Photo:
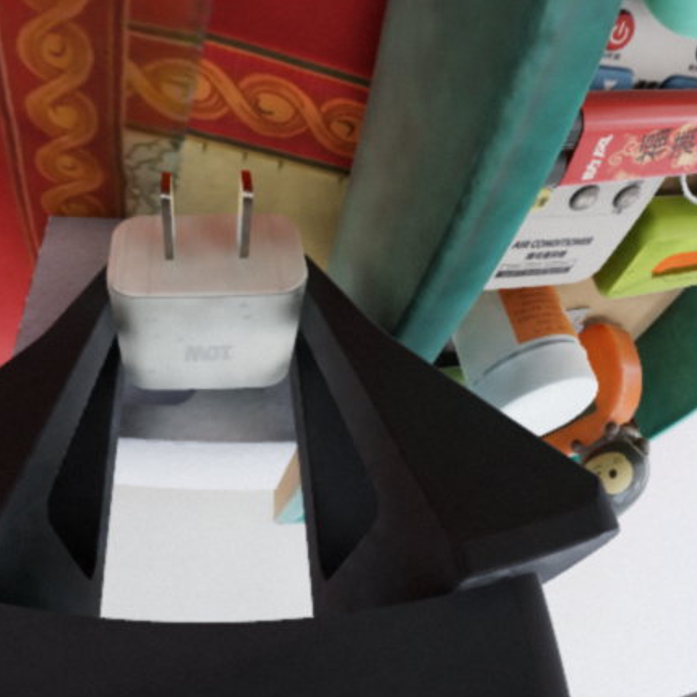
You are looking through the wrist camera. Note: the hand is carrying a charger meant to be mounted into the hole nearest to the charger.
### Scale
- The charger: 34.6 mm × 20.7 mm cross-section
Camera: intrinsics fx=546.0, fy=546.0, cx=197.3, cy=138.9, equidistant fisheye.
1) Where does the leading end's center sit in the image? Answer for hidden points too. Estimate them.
[206, 350]

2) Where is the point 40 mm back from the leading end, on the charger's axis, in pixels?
[206, 209]

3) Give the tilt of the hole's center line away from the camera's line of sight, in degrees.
27 degrees

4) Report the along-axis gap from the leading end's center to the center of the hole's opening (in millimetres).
5.4 mm

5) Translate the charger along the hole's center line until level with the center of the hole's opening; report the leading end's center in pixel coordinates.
[206, 361]

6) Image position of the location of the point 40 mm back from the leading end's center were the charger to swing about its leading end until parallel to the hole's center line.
[204, 237]

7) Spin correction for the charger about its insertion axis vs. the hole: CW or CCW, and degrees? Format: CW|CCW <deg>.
CW 3

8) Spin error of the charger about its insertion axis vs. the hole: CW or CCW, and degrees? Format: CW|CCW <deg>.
CCW 3

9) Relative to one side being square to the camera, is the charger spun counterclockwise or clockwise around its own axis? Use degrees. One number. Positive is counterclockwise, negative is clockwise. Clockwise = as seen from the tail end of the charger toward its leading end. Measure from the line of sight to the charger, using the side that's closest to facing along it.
+2

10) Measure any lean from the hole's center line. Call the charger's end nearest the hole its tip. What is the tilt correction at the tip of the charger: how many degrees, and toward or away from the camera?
9° away from the camera

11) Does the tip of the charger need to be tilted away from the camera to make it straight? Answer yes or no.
yes

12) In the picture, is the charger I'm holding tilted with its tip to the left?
Yes

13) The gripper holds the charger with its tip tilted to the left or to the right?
The tip is tilted to the left.

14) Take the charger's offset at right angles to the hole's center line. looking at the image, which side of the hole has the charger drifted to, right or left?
right

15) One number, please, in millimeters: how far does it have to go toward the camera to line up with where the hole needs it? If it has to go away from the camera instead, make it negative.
-4.1 mm

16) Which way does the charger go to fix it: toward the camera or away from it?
Away from the camera, 4.1 mm.
